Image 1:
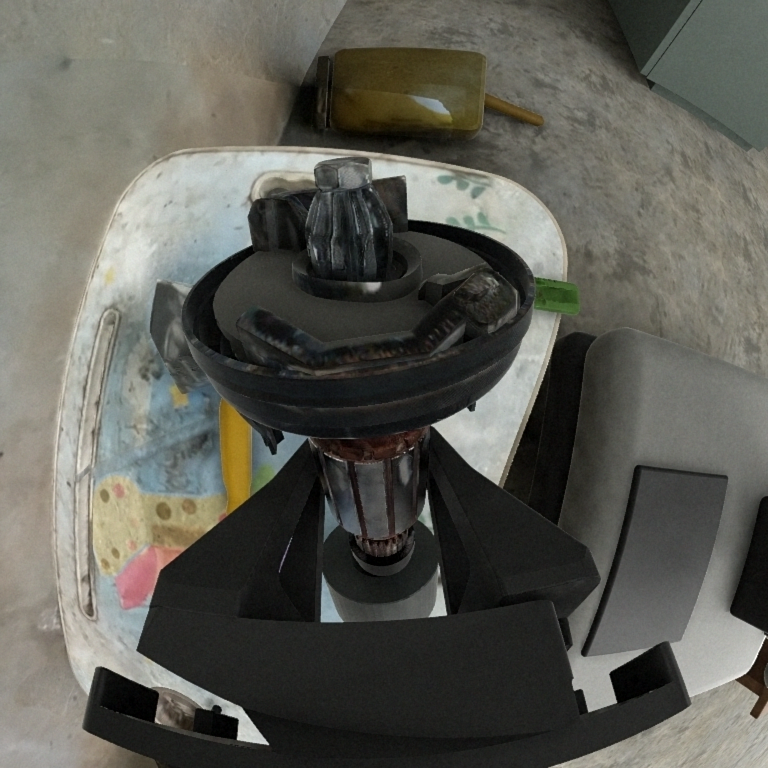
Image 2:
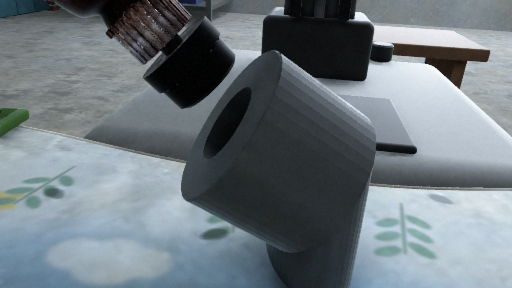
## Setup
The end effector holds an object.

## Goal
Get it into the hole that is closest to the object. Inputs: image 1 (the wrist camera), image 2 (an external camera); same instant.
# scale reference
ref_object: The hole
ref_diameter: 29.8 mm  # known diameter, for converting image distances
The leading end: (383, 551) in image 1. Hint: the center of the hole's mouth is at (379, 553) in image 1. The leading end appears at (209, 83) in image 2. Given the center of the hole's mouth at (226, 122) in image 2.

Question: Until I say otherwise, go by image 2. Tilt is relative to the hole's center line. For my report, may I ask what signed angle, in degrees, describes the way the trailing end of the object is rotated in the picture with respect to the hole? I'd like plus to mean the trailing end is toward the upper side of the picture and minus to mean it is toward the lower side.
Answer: +12°

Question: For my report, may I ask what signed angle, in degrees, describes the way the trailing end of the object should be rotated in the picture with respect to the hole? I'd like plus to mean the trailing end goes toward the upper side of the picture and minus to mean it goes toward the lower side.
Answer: -12°

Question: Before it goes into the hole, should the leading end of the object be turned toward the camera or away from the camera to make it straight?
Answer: toward

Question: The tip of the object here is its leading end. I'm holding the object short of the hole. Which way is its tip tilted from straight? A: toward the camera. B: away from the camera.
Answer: B

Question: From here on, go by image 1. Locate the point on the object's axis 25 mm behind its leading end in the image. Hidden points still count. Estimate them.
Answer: (380, 527)

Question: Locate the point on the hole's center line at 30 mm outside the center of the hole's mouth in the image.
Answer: (373, 515)

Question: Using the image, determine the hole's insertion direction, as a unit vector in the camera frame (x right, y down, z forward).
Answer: [0.07, 0.87, 0.48]

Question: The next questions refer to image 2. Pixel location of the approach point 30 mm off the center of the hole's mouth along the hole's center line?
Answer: (151, 75)

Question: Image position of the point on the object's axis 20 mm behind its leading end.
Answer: (166, 39)

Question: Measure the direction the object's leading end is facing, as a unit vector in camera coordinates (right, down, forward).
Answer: [0.66, 0.65, 0.39]

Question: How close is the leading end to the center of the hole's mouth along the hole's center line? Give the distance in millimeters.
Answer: 12 mm

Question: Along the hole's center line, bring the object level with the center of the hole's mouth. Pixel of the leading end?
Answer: (238, 102)

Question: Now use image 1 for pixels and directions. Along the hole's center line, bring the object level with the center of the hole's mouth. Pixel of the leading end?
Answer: (385, 565)
